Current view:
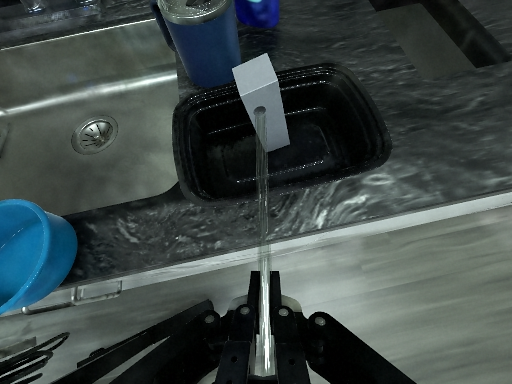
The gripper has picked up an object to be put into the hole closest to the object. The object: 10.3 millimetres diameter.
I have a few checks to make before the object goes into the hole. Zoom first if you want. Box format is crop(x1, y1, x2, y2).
crop(220, 60, 320, 160)
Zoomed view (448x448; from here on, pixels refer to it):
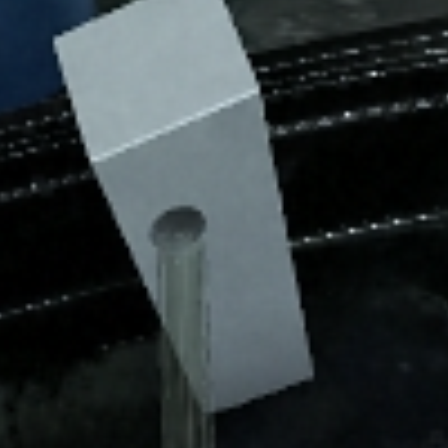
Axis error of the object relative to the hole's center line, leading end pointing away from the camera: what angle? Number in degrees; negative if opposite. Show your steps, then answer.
If it were straight, the object would be seen about 50° from end-on
It's seen about 52° from end-on
Its tail end leans 52 - 50 = 2° further from the camera, so its leading end points nearer to the camera
Answer: -2
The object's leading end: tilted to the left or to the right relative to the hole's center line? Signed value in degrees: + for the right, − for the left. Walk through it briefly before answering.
Leading end at (181, 245)
30 mm back along its center line: (185, 369)
If it were straight, that would be at (220, 359)
The difference has a component of 36.3 px to the left
At about 4.93 px/mm, that's 36.3 / 4.93 = 7.4 mm
Its tail end leans asin(7.4 / 30) = 14° that way, so its leading end points to the right
Answer: 14
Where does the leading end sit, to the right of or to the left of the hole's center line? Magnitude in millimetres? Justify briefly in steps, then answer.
Leading end at (181, 245), hole at (177, 229)
Gap along the axis ≈ 3.8 mm
Pushed straight in, it lands at (177, 232)
Its miss has a component of 1.2 px to the left
Scale that way ≈ 4.68 px/mm
Offset = 1.2 / 4.68 = 0.3 mm
Answer: 0.3 mm left
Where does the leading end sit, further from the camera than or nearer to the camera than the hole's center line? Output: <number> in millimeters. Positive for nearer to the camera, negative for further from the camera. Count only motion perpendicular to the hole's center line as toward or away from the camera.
-0.7
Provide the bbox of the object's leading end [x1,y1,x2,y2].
[157, 229, 206, 261]
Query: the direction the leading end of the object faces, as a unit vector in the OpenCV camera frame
[-0.02, -0.96, 0.29]
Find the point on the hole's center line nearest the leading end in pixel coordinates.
(182, 243)
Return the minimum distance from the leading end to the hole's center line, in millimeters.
0.8
